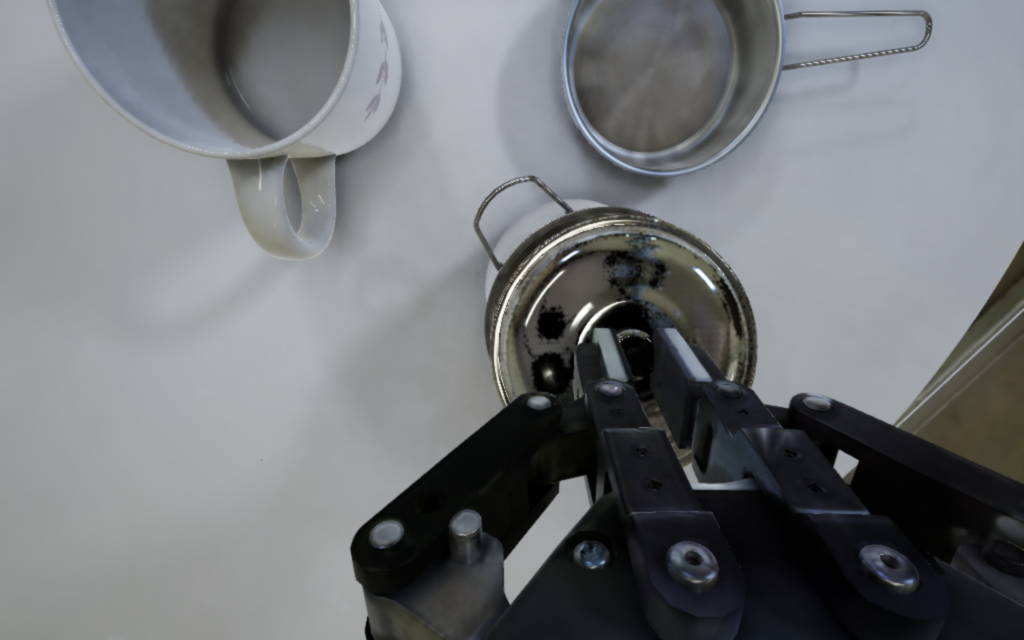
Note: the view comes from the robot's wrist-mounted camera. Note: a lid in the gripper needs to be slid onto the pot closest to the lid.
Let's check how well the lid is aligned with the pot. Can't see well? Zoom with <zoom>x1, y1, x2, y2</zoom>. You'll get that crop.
<zoom>360, 50, 880, 570</zoom>
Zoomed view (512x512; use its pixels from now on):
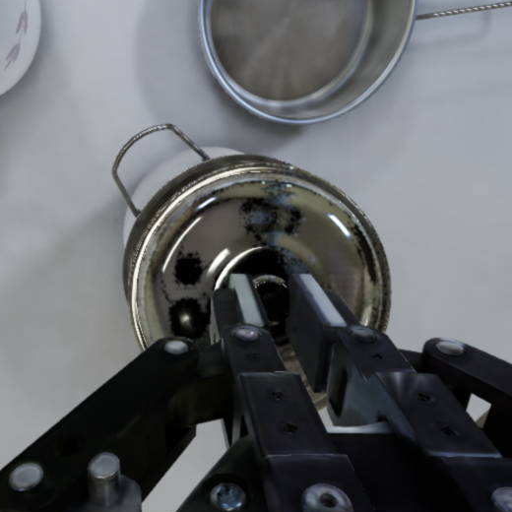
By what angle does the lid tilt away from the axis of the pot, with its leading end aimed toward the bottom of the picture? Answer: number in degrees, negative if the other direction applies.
16
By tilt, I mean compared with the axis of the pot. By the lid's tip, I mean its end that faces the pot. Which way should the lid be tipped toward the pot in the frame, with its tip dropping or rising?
rising
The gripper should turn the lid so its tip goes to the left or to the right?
So the tip goes to the left.
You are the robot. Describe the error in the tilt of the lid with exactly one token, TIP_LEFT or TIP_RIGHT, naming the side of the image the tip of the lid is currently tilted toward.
TIP_RIGHT
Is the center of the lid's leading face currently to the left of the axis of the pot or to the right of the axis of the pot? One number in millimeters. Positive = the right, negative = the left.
1.0
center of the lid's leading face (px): (258,295)
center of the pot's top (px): (237,271)
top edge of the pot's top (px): (244,153)
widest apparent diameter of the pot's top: 232 px
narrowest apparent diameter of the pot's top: 210 px
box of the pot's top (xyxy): [122, 154, 348, 371]
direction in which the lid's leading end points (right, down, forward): [0.02, -0.05, 1.00]
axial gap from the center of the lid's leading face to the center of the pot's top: 26.7 mm
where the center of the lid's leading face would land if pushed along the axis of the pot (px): (239,271)
